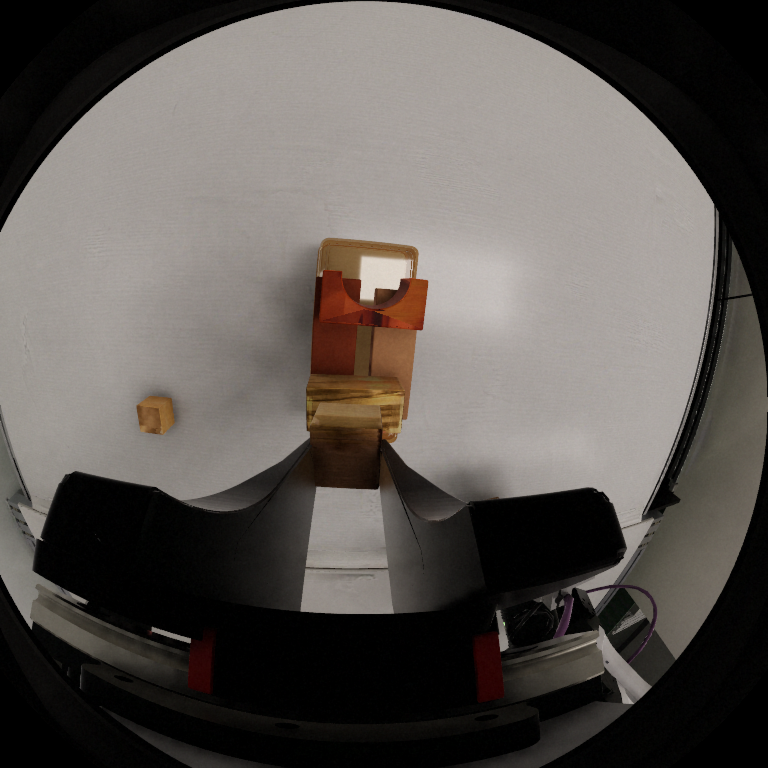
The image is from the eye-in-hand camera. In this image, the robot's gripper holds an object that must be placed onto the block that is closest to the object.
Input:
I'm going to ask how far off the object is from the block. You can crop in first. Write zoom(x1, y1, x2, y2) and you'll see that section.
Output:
zoom(200, 300, 440, 540)
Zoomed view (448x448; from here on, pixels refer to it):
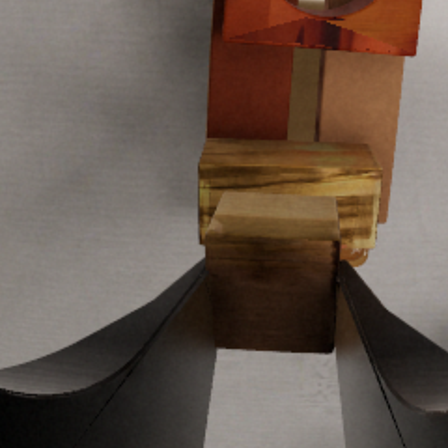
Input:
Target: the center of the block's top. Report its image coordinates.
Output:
(289, 208)
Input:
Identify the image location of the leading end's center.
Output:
(278, 245)
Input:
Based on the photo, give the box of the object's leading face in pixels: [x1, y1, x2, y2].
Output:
[223, 190, 336, 296]
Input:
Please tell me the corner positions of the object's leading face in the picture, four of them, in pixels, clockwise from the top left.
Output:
(223, 190), (336, 195), (330, 296), (223, 291)
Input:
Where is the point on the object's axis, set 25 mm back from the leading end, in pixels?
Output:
(272, 289)
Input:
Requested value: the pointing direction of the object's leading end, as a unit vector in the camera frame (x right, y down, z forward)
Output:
[-0.05, -0.26, 0.96]
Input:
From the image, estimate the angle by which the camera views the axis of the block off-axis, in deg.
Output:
22.9°
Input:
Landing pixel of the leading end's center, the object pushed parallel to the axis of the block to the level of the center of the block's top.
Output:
(274, 192)
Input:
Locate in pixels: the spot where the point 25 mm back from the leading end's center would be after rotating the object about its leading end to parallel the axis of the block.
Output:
(281, 294)
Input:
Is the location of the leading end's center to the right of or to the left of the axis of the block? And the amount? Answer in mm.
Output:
left, 4.4 mm
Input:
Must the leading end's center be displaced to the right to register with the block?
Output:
yes
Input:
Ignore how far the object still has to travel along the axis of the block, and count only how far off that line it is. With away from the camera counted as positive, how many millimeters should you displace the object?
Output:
6.1 mm
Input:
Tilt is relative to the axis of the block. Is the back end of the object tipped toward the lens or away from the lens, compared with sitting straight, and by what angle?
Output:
Toward the lens, 3.1°
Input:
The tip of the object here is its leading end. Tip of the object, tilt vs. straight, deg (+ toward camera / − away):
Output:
-3.1°
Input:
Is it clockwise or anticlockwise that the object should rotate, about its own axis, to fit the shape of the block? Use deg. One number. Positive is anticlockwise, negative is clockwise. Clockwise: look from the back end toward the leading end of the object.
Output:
-0.3
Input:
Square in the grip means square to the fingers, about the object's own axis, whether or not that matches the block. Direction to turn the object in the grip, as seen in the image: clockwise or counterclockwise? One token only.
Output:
counterclockwise
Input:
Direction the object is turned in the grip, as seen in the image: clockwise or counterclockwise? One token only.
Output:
clockwise
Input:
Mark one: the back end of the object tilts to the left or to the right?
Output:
left
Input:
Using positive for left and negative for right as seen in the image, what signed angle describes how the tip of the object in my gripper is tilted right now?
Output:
-4.6°
